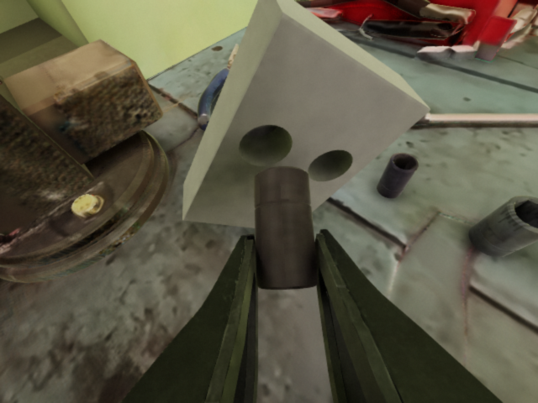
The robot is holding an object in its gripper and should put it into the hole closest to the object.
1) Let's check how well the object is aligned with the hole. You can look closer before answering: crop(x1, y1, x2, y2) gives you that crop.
crop(120, 100, 350, 330)
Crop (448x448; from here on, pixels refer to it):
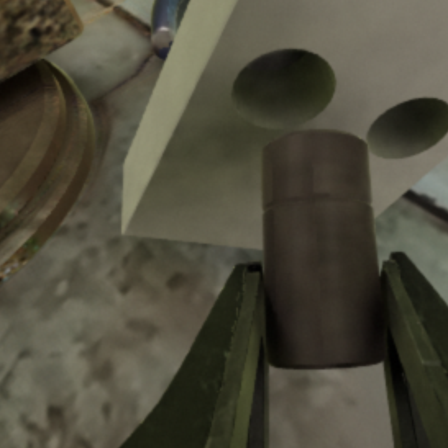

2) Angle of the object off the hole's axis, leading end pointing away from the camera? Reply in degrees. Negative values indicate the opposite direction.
-18

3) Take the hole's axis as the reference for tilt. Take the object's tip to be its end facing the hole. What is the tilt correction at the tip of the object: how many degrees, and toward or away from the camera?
18° away from the camera

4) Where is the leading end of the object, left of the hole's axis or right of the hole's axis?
right

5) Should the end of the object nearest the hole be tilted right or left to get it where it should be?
left

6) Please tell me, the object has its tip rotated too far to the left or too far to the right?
Too far to the right.

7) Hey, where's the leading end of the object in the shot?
(313, 147)

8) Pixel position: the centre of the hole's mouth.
(284, 92)

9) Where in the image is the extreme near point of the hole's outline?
(273, 50)

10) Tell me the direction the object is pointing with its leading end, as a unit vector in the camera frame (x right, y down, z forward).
[-0.04, -0.97, 0.25]

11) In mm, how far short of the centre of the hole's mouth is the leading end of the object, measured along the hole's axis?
17.7 mm

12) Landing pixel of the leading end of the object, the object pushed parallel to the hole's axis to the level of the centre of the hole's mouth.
(298, 89)
